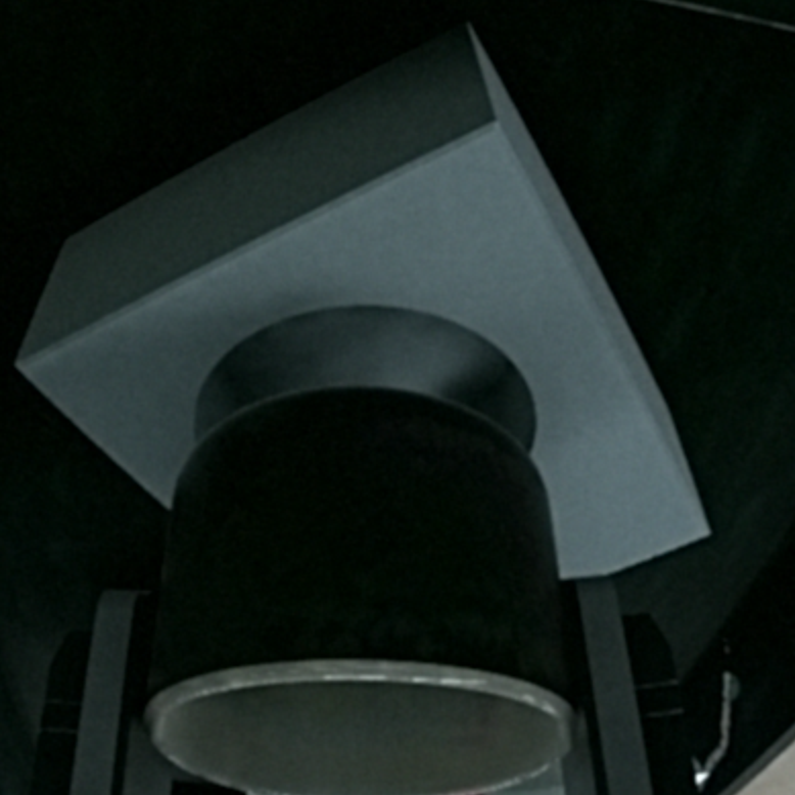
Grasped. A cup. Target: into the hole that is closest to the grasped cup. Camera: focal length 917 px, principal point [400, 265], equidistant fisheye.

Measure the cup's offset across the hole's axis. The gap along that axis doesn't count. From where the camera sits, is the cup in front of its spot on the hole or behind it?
in front
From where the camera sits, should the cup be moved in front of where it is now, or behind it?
behind
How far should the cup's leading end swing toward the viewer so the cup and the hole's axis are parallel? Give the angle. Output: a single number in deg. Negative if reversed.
-5
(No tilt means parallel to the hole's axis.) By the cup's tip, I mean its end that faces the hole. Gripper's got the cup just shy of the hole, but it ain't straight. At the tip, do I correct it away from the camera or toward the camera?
Away
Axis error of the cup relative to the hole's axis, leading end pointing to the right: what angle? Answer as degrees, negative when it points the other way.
2
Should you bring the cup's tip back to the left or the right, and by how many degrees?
The left, 2°
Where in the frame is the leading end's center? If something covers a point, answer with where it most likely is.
[361, 484]
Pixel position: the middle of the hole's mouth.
[365, 439]
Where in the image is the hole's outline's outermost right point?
[537, 434]
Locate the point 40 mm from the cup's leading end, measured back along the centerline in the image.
[358, 726]
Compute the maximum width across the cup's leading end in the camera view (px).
327 px
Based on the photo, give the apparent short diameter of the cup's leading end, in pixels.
187 px
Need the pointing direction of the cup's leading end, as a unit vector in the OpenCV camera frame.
[-0.01, -0.67, 0.74]
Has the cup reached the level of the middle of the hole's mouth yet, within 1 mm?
No
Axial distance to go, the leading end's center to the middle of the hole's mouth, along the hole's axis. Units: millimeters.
12.2 mm
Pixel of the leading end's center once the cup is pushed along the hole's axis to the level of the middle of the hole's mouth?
[360, 427]
